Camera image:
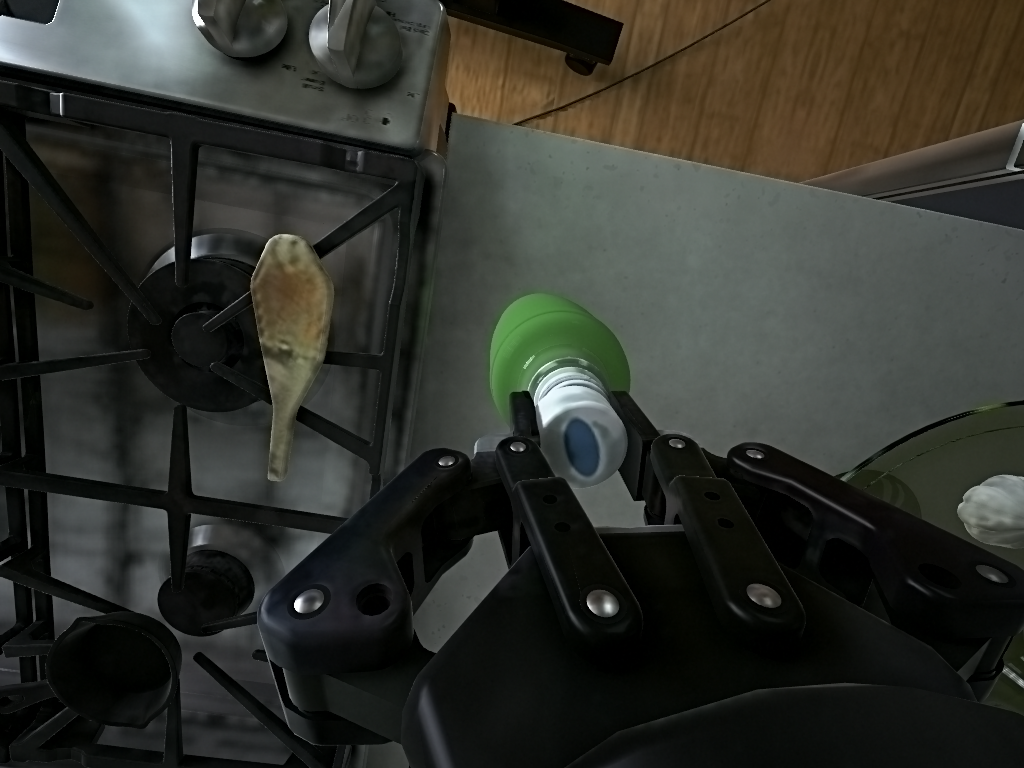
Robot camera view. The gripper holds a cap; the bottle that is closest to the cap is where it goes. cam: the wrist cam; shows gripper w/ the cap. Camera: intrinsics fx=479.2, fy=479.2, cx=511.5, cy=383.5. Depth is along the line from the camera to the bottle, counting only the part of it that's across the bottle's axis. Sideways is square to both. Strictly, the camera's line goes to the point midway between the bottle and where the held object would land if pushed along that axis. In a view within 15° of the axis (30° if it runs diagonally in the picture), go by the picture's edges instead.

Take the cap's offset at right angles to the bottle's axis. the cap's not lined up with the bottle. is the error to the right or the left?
to the left

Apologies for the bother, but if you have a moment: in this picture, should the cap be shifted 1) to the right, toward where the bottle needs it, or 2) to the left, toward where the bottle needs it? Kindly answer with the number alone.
1

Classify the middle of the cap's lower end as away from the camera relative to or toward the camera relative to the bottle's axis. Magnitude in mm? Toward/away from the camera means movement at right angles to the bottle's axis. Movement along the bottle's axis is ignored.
0.0 mm

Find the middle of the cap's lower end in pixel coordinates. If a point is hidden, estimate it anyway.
(571, 427)

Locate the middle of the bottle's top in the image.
(577, 417)

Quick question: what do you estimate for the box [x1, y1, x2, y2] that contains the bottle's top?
[540, 382, 613, 451]

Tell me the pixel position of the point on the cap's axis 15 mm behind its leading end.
(580, 445)

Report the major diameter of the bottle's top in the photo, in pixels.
73 px

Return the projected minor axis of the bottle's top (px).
68 px

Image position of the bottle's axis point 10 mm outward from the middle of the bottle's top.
(581, 426)

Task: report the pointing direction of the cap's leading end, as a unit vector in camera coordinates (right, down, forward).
[-0.07, -0.30, 0.95]

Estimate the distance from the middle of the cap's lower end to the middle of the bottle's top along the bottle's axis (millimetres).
6.7 mm

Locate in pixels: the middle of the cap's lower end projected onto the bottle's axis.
(580, 423)

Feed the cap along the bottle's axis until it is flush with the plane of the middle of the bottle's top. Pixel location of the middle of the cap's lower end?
(569, 421)
